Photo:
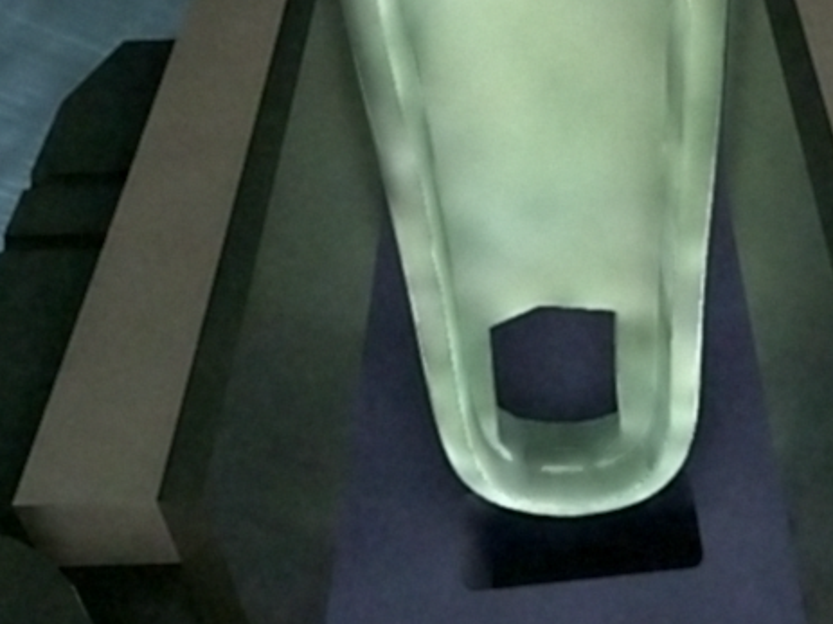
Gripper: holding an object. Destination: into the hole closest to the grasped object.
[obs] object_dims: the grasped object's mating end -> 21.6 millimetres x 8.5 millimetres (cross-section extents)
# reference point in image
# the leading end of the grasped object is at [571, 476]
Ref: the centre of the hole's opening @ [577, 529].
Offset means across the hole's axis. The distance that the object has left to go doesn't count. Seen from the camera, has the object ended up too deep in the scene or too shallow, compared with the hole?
Too deep
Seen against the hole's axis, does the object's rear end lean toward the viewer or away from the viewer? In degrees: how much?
away, 3.0°
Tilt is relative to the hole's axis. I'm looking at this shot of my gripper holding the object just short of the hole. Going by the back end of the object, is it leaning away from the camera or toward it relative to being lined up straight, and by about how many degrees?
Away from the camera, 3.0°
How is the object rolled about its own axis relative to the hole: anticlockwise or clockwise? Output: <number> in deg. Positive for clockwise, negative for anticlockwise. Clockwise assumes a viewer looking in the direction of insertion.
1.5
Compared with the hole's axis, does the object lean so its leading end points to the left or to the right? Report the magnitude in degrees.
left, 6.5°
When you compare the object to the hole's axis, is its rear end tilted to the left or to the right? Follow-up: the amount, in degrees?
right, 6.5°
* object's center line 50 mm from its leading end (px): [538, 109]
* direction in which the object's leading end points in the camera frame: [0.05, 0.72, 0.70]
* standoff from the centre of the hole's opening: 2 mm
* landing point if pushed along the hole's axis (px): [574, 485]
